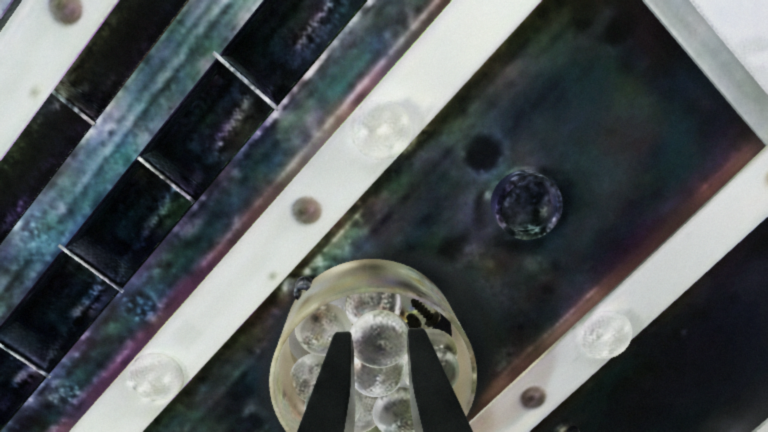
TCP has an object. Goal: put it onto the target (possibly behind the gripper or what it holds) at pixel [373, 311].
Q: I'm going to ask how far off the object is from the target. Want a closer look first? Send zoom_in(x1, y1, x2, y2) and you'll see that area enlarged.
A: zoom_in(310, 260, 430, 380)
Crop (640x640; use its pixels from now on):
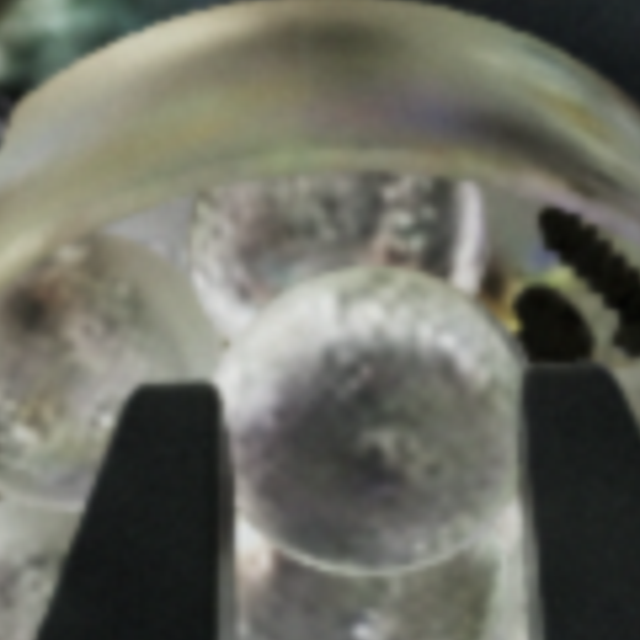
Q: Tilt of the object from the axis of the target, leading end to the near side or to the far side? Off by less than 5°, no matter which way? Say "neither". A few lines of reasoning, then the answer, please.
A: If it were straight, the object would be seen about 30° from end-on
It's seen about 29° from end-on
Its tail end leans 30 - 29 = 1° to the near side, so its leading end points to the far side
So: neither
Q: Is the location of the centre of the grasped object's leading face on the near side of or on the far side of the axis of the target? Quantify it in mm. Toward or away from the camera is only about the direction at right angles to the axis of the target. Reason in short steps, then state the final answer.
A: Leading end at (372, 412), target at (339, 276)
Gap along the axis ≈ 10.6 mm
Pushed straight on, it lands at (363, 307)
Its miss has a component of 33.0 px to the far side
Scale that way ≈ 17.74 px/mm
Offset = 33.0 / 17.74 = 1.9 mm
So: 1.9 mm to the far side
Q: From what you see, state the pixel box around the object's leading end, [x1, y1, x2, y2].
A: [206, 261, 538, 558]
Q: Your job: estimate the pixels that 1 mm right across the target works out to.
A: 19.7
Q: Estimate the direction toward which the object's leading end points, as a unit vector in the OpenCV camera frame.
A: [-0.04, -0.28, 0.96]
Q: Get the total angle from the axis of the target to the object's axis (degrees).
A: 1
